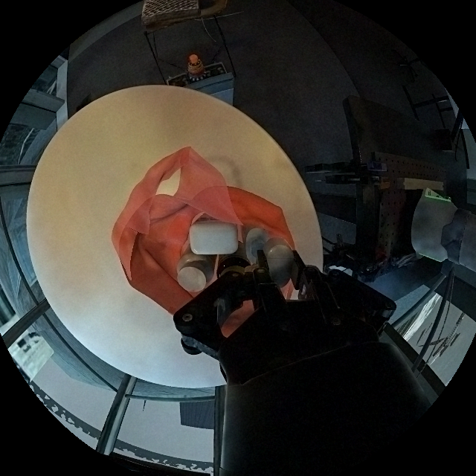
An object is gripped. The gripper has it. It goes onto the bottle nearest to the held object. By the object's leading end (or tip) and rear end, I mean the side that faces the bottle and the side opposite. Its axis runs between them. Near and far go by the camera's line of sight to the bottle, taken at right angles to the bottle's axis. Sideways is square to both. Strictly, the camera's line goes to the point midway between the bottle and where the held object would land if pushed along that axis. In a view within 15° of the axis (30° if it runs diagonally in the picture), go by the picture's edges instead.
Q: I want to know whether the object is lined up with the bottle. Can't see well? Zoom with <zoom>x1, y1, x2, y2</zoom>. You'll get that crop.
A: <zoom>230, 210, 330, 310</zoom>
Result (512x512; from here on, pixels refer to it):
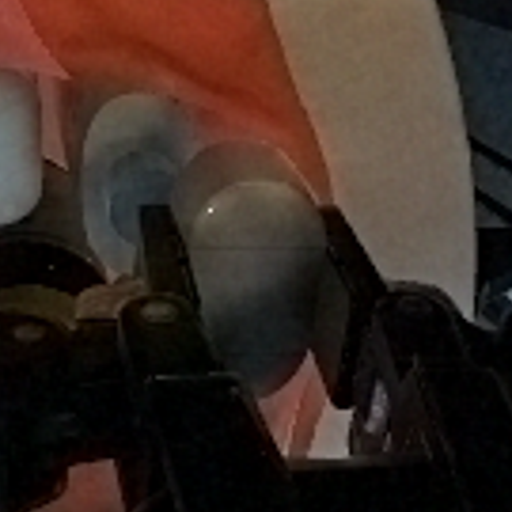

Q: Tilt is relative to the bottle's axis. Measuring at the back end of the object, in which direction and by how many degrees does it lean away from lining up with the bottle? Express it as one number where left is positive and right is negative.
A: +5°

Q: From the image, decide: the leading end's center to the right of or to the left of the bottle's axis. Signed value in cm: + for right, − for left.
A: +1.10

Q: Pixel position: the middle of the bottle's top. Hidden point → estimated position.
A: [150, 209]

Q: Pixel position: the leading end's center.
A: [231, 249]

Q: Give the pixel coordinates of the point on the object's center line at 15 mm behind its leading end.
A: [244, 286]

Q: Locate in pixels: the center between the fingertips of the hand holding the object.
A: [233, 252]

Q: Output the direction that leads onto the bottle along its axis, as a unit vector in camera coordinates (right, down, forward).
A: [-0.05, -0.30, 0.95]

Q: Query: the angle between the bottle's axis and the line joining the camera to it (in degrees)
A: 23

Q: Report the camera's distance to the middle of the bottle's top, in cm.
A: 19.6 cm

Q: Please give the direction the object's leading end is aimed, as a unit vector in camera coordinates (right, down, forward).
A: [0.03, -0.34, 0.94]

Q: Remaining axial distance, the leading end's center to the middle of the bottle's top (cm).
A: 2.45 cm

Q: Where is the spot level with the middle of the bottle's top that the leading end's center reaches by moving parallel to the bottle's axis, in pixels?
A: [204, 204]

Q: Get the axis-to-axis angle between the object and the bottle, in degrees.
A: 5
